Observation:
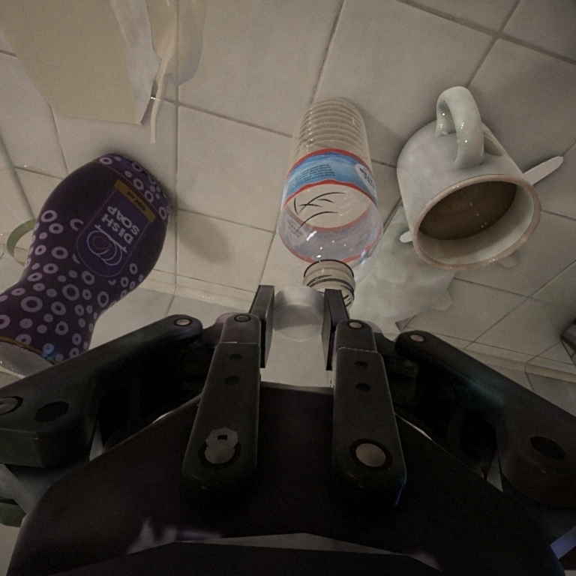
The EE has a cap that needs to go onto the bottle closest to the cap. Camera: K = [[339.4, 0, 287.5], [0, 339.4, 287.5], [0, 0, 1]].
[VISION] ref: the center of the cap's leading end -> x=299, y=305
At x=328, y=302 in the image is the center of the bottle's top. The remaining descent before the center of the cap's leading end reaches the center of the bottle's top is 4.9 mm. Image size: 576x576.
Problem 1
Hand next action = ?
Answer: Tilt the cap's back end 8° further from the camera, pivoting on its leading end. Shift the cap 14 mm to the right and 3 mm further from the camera. Then guide it straight on.
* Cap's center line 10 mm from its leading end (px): x=298, y=320
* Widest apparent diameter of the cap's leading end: 54 px
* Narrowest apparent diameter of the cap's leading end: 39 px
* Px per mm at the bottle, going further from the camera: 1.3
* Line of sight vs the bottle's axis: 50°
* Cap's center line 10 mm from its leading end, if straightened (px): x=298, y=322
